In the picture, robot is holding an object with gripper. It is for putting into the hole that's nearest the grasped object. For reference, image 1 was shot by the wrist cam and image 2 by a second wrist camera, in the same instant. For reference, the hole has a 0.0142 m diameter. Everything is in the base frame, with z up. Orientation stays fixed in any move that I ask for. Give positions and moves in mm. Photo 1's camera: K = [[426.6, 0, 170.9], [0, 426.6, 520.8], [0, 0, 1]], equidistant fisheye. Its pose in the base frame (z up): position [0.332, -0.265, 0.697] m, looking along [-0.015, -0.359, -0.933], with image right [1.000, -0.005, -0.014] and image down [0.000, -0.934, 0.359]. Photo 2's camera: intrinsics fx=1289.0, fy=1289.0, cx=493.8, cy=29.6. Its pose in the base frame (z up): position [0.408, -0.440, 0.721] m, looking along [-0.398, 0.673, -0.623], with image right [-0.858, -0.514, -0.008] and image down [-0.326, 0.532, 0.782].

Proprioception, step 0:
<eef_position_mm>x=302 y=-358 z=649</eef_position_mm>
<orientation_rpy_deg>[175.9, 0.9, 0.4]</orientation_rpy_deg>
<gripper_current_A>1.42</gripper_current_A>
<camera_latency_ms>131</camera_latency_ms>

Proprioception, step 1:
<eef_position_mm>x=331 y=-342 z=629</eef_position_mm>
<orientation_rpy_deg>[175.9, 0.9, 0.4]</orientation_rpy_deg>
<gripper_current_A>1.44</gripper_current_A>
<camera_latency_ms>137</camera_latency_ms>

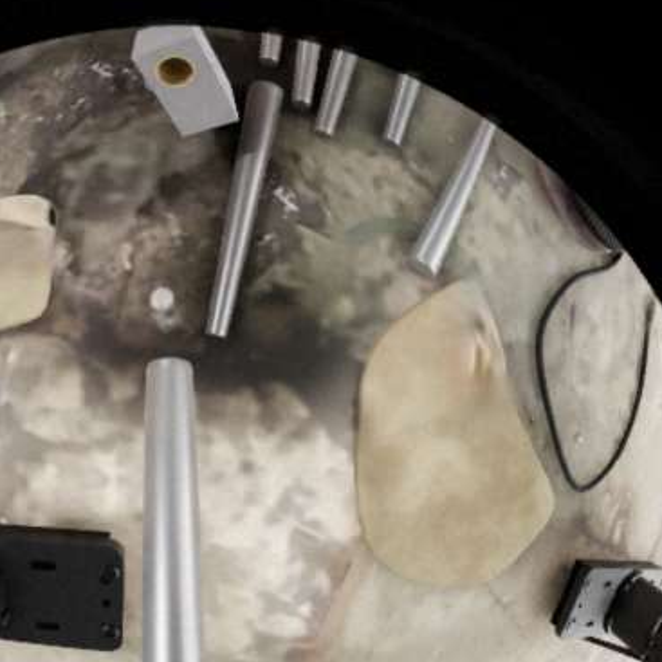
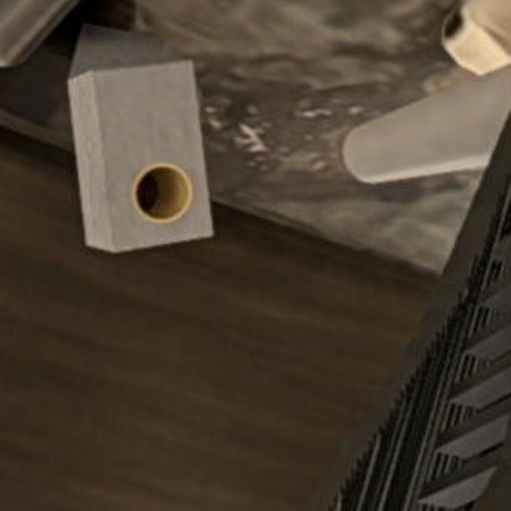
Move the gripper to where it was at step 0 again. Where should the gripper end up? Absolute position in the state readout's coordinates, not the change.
x=302 y=-358 z=649
